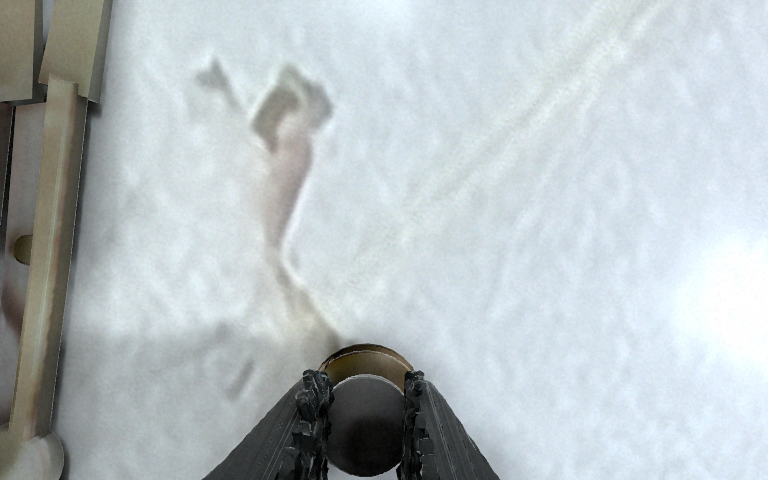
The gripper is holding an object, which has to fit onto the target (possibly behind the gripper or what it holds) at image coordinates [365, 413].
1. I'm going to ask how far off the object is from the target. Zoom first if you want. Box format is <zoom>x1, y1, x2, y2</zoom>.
<zoom>280, 280, 480, 480</zoom>
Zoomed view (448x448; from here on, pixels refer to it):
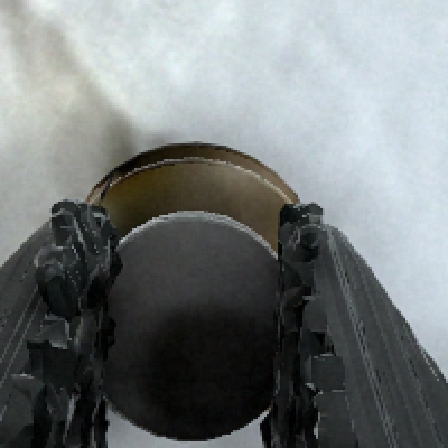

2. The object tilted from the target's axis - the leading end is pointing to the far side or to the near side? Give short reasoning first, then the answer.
If it were straight, the object would be seen about 18° from end-on
It's seen about 11° from end-on
Its rear end leans 18 - 11 = 7° to the near side, so its leading end points to the far side
Final answer: far side

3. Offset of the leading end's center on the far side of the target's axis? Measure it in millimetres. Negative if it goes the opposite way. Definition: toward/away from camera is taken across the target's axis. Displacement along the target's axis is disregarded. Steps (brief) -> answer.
Leading end at (192, 317), target at (191, 298)
Gap along the axis ≈ 5.4 mm
Pushed straight on, it lands at (193, 296)
Its miss has a component of 1.9 px to the near side
Scale that way ≈ 11.74 px/mm
Offset = 1.9 / 11.74 = 0.2 mm
Final answer: -0.2

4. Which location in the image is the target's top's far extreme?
(185, 438)

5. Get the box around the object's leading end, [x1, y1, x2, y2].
[87, 211, 296, 426]
